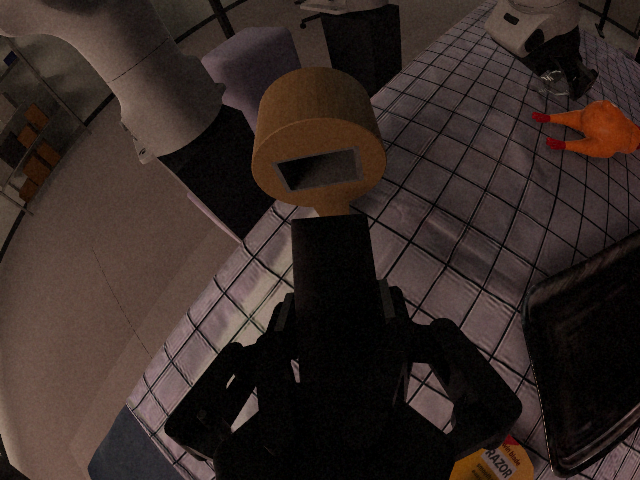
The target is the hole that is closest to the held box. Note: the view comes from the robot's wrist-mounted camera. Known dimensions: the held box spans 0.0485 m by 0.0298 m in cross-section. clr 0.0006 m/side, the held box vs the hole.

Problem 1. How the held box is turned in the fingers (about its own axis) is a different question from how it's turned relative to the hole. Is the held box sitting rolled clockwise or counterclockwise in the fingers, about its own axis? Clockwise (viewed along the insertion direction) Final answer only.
Clockwise
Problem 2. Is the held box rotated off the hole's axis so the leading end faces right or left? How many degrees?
Left, 0.8 deg
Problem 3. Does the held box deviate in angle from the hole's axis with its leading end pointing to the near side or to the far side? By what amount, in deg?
Near side, 0.4 deg
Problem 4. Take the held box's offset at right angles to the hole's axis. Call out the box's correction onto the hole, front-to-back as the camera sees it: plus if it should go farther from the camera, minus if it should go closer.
-21.0 mm
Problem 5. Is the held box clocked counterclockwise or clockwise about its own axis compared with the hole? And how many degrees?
Clockwise, 9.4 deg
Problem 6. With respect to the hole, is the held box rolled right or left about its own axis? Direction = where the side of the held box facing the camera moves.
Right
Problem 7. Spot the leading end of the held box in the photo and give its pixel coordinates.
(329, 226)
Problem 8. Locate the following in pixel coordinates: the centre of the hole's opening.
(319, 171)
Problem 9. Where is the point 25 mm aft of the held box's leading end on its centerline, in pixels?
(332, 261)
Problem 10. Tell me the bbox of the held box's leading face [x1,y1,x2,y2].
[290, 211, 367, 239]
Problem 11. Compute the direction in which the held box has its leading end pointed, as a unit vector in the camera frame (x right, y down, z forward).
[-0.07, -0.90, 0.43]
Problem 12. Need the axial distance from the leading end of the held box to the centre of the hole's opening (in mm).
30.8 mm
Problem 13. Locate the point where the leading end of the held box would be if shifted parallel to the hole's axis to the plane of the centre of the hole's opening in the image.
(326, 189)
